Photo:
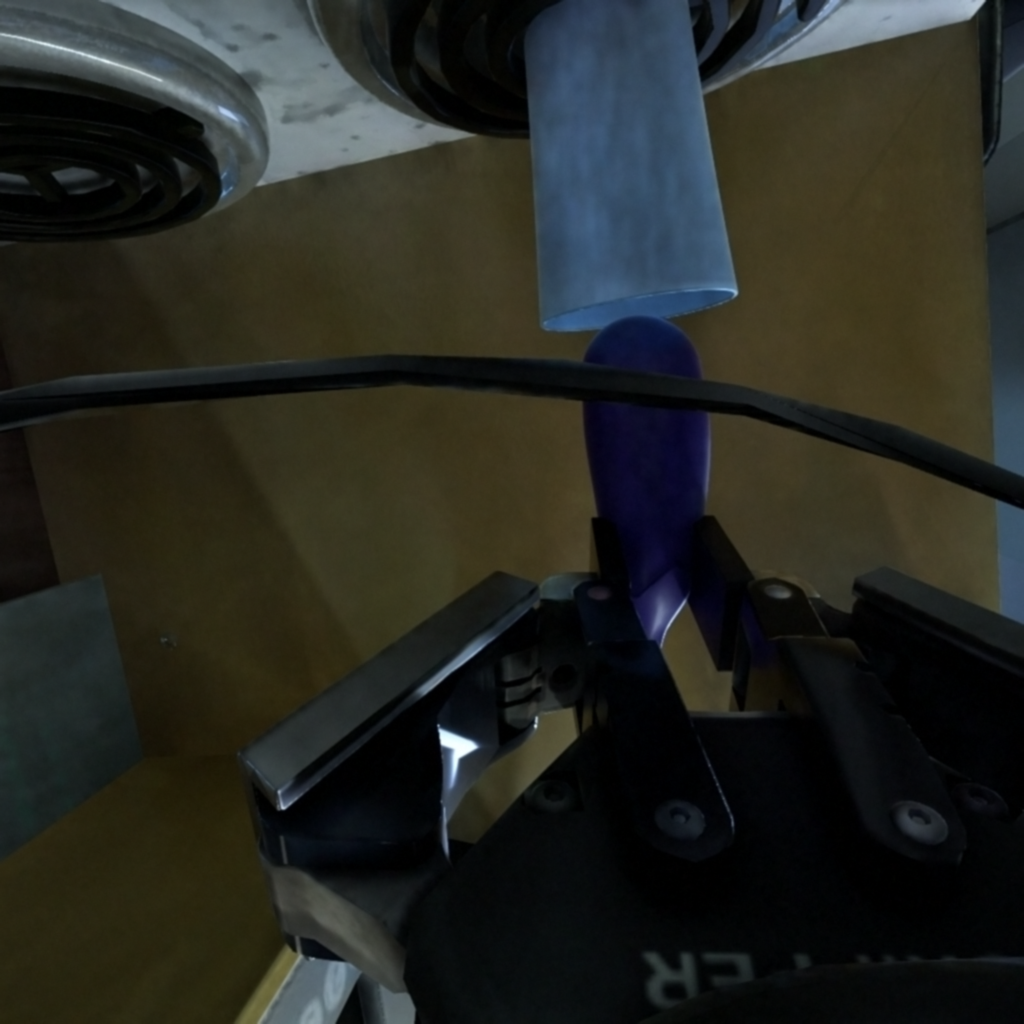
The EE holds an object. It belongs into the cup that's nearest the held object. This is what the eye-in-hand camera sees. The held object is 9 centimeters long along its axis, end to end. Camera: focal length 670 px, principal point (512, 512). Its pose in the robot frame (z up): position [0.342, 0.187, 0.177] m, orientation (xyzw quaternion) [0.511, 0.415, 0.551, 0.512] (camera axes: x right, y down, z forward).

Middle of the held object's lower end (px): (634, 317)
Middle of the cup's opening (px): (636, 312)
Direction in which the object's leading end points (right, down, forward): [-0.07, -1.00, 0.06]
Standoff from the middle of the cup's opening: 0.6 mm
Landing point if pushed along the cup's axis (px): (634, 315)

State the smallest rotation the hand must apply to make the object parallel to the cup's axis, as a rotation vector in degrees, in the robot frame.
[-3, 11, 0]

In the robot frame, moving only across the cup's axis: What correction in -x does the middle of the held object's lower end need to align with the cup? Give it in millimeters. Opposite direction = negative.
5.8

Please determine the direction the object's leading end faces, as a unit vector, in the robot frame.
[0.20, 0.06, -0.98]

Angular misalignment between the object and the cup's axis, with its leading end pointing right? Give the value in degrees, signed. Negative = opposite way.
2

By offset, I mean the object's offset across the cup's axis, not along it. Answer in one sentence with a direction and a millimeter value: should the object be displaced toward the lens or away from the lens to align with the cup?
It should be displaced 5.7 mm toward the lens.

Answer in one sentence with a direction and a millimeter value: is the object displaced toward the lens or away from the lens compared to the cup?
It is displaced 5.7 mm away from the lens.

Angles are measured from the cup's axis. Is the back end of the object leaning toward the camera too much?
Yes

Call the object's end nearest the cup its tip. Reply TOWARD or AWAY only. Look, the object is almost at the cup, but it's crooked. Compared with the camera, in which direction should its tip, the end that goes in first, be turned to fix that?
TOWARD

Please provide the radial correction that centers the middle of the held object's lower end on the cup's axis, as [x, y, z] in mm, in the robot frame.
[-5.8, -0.2, 0.0]
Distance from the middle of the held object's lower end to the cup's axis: 5.8 mm
